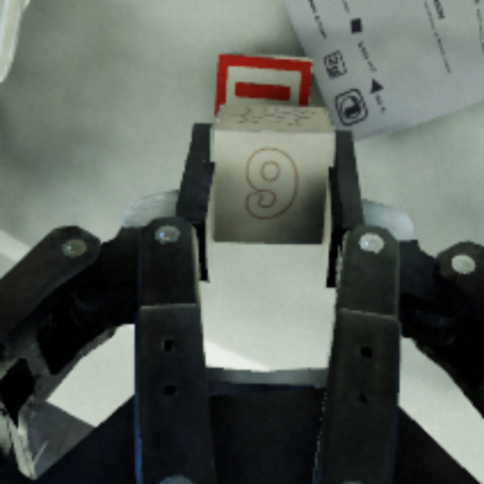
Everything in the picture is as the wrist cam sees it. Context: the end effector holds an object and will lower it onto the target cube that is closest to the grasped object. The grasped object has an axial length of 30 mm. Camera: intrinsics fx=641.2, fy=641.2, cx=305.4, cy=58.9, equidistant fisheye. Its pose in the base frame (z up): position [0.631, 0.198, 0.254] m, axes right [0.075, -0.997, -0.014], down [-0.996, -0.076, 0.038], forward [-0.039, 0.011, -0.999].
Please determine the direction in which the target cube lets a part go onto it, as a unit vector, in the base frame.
[0.00, 0.00, -1.00]
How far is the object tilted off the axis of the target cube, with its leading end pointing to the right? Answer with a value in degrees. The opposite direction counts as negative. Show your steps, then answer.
Leading end at (271, 155)
30 mm back along its center line: (271, 189)
If it were straight, that would be at (263, 178)
The difference has a component of 7.9 px to the right
At about 4.12 px/mm, that's 7.9 / 4.12 = 1.9 mm
Its rear end leans asin(1.9 / 30) = 4° that way, so its leading end points to the left
Answer: -4
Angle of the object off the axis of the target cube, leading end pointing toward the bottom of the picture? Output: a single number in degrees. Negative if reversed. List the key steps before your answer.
Leading end at (271, 155)
30 mm back along its center line: (271, 189)
If it were straight, that would be at (263, 178)
The difference has a component of 11.2 px toward the bottom of the picture
At about 4.0 px/mm, that's 11.2 / 4.0 = 2.8 mm
Its rear end leans asin(2.8 / 30) = 5° that way, so its leading end points toward the top of the picture
Answer: -5
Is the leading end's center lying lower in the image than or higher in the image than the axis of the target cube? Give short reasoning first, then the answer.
Leading end at (271, 155), target cube at (261, 105)
Gap along the axis ≈ 14.0 mm
Pushed straight on, it lands at (274, 147)
Its miss has a component of 41.6 px toward the bottom of the picture
Scale that way ≈ 3.21 px/mm
Offset = 41.6 / 3.21 = 13.0 mm
Answer: Lower
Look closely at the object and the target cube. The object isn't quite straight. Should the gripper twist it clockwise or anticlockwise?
clockwise
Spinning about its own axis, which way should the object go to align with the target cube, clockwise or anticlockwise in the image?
It should go clockwise.
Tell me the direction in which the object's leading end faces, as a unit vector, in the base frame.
[0.09, 0.07, -0.99]
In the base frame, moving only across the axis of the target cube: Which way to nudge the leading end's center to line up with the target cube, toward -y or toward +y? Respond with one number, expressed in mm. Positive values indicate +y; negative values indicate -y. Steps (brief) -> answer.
Move to the right ≈ -4.0 mm, along [0.08, -1.00, 0.00]
Move toward the bottom of the picture ≈ -13.0 mm, along [-1.00, -0.08, 0.00]
y: -4.0 × -1.0 + -13.0 × -0.08 = 5.0 mm
Answer: 5.0
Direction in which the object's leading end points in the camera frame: [-0.05, -0.13, 0.99]
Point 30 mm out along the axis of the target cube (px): (252, 117)
